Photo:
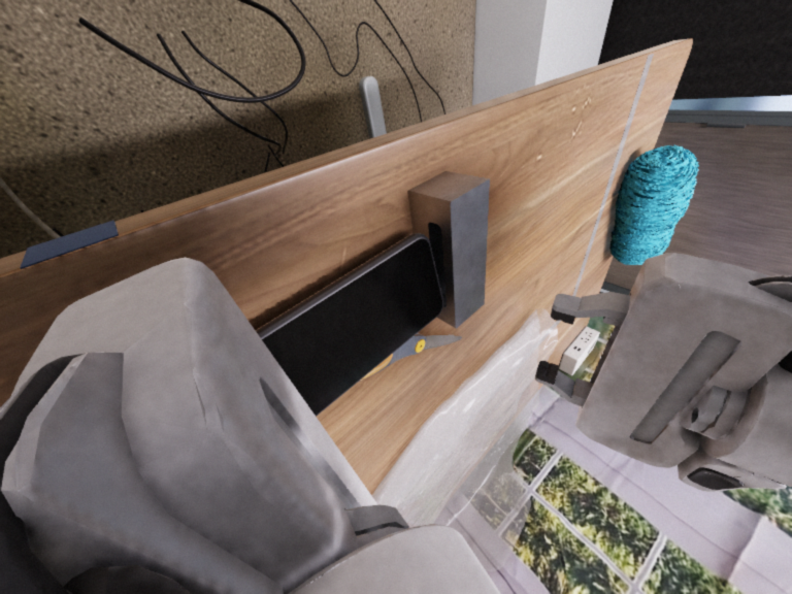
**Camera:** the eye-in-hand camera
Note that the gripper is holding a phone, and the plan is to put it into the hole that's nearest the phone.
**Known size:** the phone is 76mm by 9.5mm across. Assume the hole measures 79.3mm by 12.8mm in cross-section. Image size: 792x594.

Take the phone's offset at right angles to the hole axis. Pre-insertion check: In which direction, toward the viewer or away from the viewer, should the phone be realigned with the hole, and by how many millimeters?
Toward the viewer, 3.3 mm
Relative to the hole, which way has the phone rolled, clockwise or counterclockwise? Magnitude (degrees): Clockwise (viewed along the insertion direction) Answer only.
Counterclockwise, 9 deg
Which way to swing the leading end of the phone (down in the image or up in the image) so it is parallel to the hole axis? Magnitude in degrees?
0 deg
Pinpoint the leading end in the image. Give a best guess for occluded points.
(434, 271)
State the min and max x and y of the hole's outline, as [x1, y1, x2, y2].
[428, 222, 446, 306]
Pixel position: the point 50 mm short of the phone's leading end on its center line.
(387, 305)
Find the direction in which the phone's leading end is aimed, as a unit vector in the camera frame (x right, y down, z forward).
[0.74, -0.53, 0.42]
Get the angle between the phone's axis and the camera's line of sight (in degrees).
56 deg
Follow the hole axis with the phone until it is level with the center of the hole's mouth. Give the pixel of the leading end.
(436, 270)
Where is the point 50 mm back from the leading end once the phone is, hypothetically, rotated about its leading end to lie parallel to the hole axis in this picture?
(387, 305)
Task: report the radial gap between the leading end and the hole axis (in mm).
3.3 mm
